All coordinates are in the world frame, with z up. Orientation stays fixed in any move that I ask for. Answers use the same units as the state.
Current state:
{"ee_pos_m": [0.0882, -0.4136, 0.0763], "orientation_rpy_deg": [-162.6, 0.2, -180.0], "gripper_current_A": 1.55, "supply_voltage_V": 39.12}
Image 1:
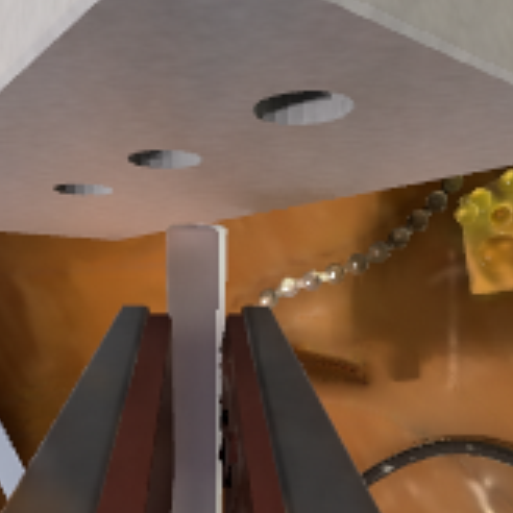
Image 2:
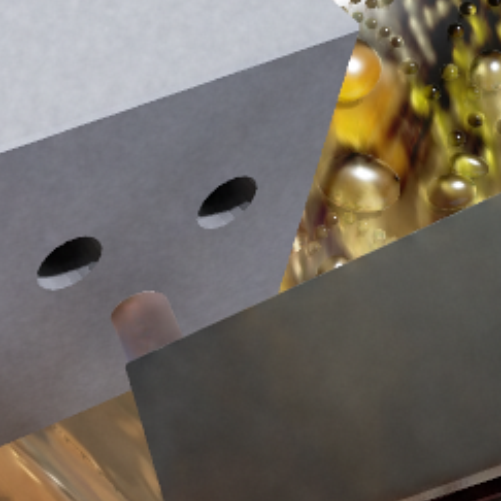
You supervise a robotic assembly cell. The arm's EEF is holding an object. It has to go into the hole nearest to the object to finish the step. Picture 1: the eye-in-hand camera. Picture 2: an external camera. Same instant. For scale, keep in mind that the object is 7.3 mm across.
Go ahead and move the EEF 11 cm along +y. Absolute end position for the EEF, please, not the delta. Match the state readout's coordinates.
[0.0882, -0.3036, 0.0763]
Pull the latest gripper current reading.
1.55 A
